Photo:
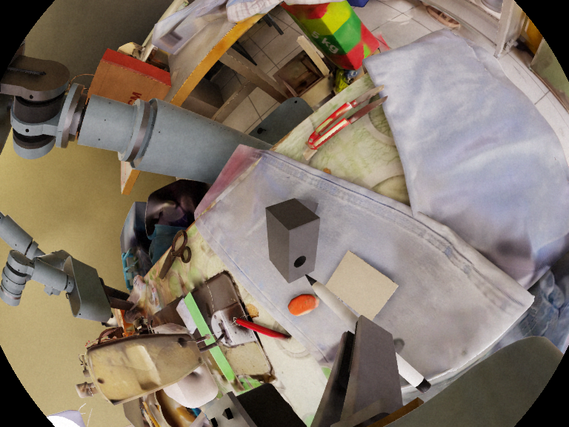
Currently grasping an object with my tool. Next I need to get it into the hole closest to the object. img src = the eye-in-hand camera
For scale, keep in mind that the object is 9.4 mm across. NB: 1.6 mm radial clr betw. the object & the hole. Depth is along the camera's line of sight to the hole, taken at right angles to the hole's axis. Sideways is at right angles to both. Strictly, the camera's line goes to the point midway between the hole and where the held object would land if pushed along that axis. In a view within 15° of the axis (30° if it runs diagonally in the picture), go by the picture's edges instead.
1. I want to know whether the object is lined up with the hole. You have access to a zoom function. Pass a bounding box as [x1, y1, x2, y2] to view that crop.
[260, 230, 360, 330]
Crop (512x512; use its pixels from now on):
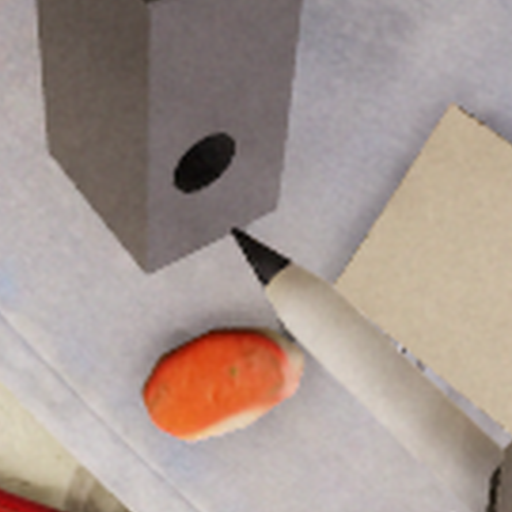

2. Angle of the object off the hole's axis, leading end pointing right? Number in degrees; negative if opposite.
-2

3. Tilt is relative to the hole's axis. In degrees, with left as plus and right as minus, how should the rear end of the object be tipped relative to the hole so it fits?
+2°

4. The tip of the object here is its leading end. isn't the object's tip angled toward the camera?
yes

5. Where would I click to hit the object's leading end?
(231,227)

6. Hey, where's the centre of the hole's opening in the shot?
(204,163)

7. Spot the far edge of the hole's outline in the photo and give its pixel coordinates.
(218,178)

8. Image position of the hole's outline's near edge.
(190,147)

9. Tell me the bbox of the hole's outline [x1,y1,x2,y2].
[173, 133, 235, 192]

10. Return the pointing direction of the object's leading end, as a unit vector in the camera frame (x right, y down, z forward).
[-0.61, -0.54, 0.58]

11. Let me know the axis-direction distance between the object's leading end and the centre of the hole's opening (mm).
12.7

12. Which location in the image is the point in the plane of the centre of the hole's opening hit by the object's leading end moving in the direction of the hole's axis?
(186,178)

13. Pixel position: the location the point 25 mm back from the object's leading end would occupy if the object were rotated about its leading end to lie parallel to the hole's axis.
(329,333)
